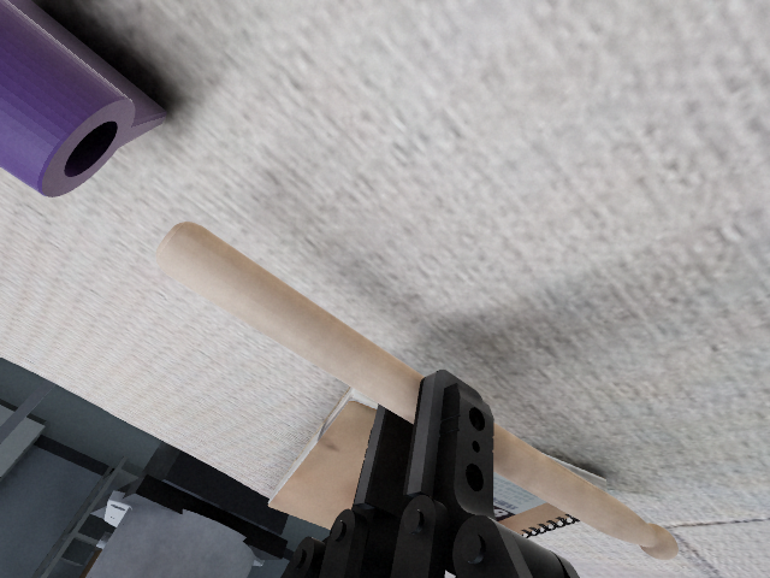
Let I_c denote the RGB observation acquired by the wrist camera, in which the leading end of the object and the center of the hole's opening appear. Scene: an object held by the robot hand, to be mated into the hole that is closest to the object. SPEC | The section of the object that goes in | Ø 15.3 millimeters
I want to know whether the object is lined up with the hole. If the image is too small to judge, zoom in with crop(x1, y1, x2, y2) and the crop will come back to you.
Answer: crop(0, 20, 450, 470)
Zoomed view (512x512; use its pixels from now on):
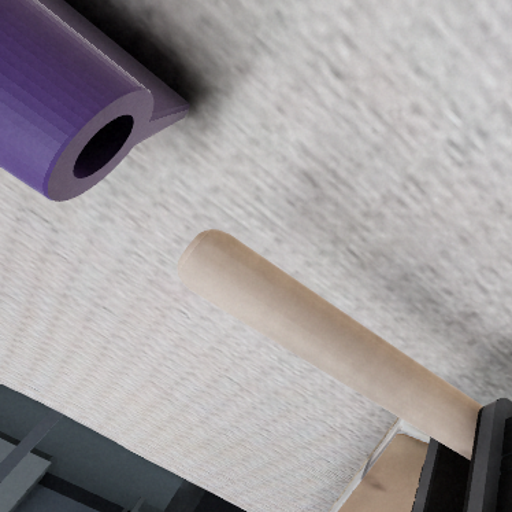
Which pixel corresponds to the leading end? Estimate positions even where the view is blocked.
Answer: (189, 247)
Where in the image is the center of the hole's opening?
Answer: (104, 146)
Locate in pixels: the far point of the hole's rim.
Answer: (114, 155)
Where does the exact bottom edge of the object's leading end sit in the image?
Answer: (171, 271)
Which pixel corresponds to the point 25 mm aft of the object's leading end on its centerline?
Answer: (288, 310)
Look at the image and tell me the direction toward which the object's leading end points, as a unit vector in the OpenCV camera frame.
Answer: [-0.76, -0.55, -0.35]
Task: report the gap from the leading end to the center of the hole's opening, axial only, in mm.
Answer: 23.8
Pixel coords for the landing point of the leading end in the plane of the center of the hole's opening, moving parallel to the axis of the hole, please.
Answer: (81, 172)
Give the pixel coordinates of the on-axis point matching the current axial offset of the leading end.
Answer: (209, 223)
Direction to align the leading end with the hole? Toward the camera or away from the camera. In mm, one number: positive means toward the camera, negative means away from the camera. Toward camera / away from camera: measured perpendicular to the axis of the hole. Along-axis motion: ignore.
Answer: 0.4
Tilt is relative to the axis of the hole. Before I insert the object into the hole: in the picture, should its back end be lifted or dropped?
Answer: Dropped
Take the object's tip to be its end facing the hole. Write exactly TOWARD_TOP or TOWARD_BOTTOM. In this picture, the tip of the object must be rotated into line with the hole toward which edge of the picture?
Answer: TOWARD_TOP
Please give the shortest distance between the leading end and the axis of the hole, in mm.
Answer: 6.8
